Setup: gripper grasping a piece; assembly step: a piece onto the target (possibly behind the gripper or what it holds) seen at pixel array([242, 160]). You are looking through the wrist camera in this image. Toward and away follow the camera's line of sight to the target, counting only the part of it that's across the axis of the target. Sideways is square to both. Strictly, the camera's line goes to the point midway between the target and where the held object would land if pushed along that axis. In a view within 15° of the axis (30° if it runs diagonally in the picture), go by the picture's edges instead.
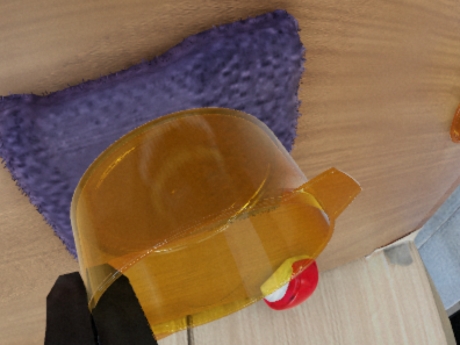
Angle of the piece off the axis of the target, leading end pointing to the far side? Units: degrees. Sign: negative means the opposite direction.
-1

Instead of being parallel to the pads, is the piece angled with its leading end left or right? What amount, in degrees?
3° left

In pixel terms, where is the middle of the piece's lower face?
(178, 191)

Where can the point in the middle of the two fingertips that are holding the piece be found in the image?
(90, 281)

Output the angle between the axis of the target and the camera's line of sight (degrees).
55

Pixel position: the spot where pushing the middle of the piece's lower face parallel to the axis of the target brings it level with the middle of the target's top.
(175, 185)

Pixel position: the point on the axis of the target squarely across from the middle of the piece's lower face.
(246, 165)
